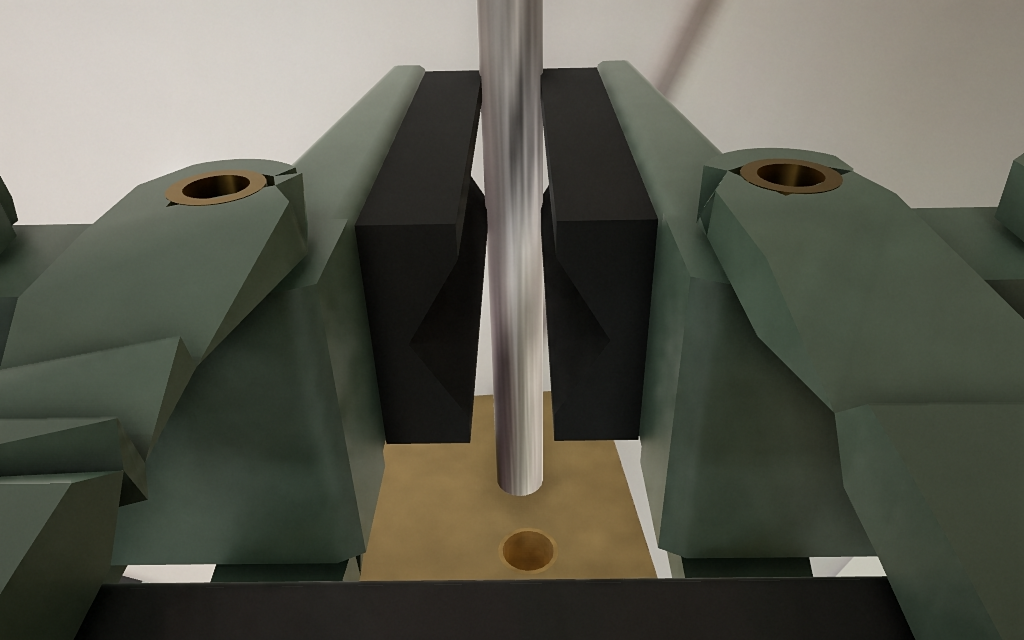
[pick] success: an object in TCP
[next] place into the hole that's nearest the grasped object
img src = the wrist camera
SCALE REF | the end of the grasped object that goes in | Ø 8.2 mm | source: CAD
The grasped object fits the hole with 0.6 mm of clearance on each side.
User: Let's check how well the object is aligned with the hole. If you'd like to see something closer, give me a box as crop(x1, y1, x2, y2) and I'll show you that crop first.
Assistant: crop(360, 280, 690, 610)
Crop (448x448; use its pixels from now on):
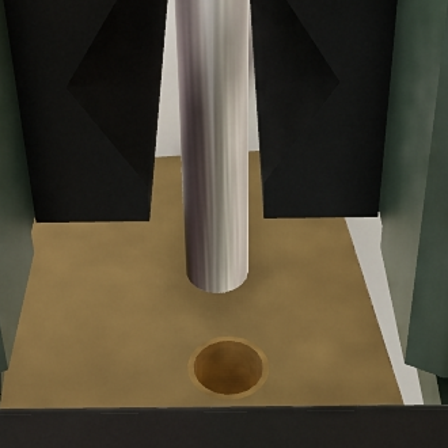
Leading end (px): [217, 272]
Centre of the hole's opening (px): [228, 366]
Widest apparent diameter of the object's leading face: 62 px
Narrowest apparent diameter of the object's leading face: 44 px
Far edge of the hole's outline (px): [228, 340]
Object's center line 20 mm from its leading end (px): [214, 150]
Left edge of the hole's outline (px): [193, 366]
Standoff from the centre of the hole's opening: 14 mm
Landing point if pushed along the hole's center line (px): [218, 346]
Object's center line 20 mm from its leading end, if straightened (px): [215, 149]
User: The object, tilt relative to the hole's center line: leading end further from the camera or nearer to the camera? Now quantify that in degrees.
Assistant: 1 degree further
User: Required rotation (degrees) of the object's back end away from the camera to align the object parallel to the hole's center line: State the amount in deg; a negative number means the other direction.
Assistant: 1
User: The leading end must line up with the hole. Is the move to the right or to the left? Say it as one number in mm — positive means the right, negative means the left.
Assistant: 1
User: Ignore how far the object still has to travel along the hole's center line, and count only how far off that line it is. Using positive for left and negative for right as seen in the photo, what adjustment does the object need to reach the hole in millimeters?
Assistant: -1 mm
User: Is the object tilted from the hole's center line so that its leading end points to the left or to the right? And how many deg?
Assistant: 0 degrees
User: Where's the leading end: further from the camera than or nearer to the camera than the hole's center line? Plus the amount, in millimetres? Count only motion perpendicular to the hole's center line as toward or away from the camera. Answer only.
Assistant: 4 mm further
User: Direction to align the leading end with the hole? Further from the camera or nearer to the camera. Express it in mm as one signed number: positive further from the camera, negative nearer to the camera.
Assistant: -4
